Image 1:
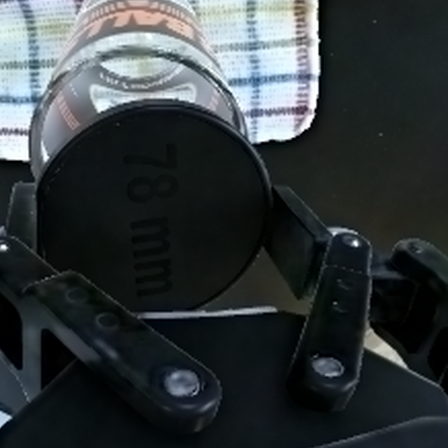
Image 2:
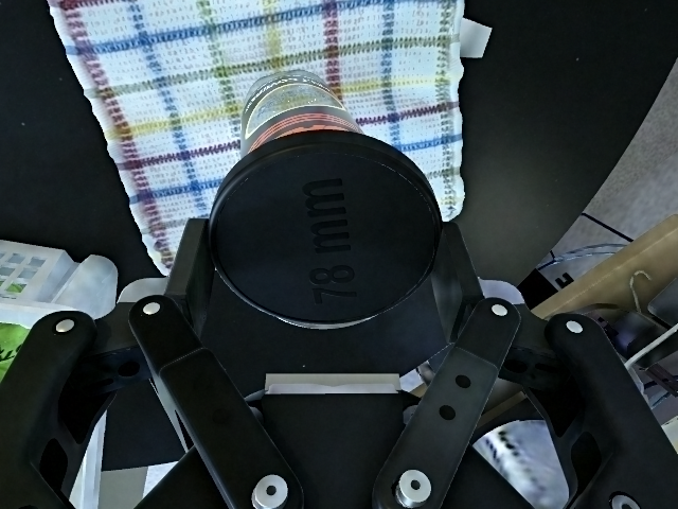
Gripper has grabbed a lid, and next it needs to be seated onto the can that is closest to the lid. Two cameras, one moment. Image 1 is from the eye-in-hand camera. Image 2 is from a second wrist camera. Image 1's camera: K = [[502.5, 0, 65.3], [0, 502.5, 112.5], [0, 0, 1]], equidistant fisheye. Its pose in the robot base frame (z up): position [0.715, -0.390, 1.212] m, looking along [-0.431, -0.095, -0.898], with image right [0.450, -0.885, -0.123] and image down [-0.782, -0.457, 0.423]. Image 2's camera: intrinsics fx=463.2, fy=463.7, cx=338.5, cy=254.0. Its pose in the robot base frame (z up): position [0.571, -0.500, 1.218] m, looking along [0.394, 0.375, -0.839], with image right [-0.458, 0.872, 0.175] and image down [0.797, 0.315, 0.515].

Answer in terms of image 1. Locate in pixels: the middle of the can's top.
(138, 154)

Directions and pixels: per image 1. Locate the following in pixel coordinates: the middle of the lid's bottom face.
(151, 214)

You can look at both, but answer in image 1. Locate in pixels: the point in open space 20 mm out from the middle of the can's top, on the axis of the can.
(138, 188)

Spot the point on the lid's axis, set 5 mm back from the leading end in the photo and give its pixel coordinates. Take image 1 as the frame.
(154, 221)

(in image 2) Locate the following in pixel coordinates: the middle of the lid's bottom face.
(326, 233)

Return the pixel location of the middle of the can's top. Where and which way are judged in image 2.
(336, 255)

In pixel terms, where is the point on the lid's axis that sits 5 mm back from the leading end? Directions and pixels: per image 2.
(326, 242)

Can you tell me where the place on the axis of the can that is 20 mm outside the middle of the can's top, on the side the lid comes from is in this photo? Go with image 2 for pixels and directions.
(345, 284)

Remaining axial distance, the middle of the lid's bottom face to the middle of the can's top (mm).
10.7 mm

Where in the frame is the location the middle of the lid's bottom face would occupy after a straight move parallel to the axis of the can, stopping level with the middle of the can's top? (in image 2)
(321, 219)

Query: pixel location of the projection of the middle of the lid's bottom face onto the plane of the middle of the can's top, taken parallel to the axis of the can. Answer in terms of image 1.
(151, 195)

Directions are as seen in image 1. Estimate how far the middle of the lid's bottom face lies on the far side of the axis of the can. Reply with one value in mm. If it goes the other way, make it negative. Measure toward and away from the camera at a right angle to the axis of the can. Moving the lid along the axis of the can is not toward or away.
16.7

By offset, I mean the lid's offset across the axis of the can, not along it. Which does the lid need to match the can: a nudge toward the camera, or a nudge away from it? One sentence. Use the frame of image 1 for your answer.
It needs a nudge toward the camera.

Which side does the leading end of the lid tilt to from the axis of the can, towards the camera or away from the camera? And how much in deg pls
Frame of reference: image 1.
away, 9 degrees

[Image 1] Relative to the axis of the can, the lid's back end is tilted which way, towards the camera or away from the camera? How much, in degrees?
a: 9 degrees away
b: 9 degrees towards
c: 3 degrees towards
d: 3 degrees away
b

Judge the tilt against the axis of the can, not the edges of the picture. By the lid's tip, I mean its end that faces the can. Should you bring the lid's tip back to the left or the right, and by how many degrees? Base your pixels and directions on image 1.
The right, 9°

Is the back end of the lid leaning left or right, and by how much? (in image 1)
Right, 9°

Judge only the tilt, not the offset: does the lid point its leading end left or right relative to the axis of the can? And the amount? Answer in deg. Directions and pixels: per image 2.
right, 10 degrees

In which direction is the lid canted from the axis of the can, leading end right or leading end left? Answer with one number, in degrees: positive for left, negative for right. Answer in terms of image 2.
-10

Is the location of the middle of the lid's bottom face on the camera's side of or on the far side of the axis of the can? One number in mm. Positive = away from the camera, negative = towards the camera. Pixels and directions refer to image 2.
-17.1

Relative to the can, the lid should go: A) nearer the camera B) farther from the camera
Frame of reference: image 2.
B

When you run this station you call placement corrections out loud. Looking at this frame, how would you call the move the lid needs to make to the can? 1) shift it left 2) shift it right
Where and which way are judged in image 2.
2

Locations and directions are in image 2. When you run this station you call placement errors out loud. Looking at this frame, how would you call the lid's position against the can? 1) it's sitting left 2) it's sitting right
1
